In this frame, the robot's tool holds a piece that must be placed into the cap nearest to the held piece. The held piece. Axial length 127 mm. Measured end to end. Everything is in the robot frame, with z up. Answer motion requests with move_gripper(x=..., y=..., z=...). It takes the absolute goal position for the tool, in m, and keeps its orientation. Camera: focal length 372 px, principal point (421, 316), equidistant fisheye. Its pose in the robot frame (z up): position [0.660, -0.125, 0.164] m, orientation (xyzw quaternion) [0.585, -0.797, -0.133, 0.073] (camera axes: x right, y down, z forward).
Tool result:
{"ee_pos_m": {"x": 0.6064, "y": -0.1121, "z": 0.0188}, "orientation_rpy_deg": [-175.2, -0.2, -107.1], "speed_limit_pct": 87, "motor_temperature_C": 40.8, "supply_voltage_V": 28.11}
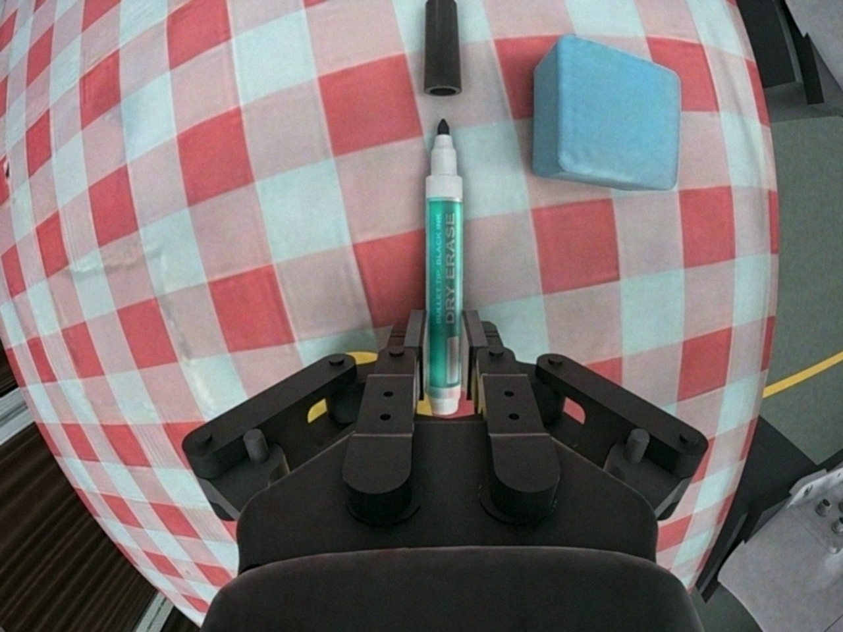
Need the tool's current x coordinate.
0.6064

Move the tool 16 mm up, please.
move_gripper(x=0.6064, y=-0.1121, z=0.0348)
